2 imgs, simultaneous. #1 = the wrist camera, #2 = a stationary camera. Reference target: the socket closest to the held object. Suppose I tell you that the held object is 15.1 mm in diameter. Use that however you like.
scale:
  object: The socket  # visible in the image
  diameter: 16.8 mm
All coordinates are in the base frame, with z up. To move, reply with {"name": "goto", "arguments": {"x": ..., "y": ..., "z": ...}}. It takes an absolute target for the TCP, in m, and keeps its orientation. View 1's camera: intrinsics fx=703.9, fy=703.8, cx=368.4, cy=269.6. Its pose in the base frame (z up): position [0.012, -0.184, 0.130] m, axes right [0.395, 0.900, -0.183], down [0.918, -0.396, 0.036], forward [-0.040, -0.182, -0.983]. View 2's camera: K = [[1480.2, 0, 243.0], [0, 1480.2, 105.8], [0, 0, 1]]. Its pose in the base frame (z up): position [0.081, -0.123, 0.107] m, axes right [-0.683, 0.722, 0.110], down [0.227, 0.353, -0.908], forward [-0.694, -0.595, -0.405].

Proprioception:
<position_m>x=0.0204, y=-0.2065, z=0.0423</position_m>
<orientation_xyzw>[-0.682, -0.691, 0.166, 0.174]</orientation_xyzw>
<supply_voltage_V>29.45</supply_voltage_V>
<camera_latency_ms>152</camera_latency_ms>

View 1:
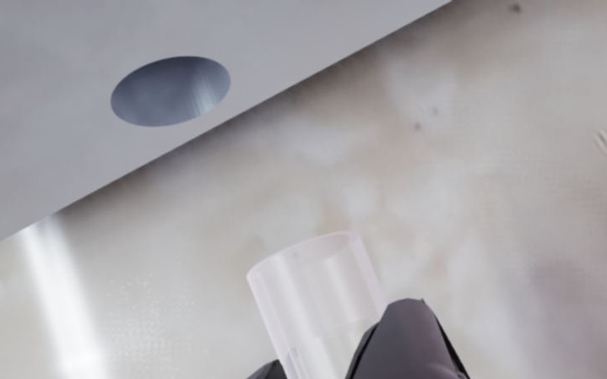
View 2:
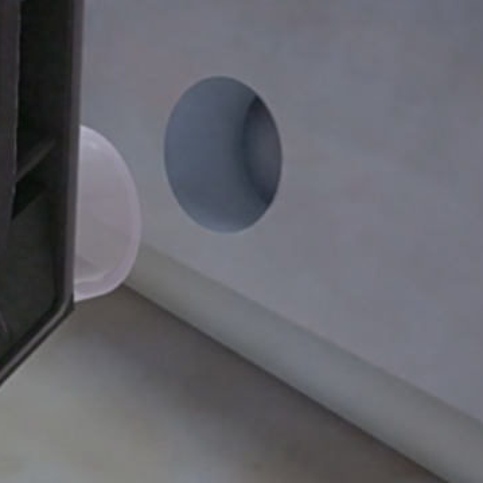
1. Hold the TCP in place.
{"name": "goto", "arguments": {"x": 0.0204, "y": -0.2065, "z": 0.0423}}
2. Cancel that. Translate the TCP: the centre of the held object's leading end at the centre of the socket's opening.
{"name": "goto", "arguments": {"x": -0.0086, "y": -0.2166, "z": 0.0354}}
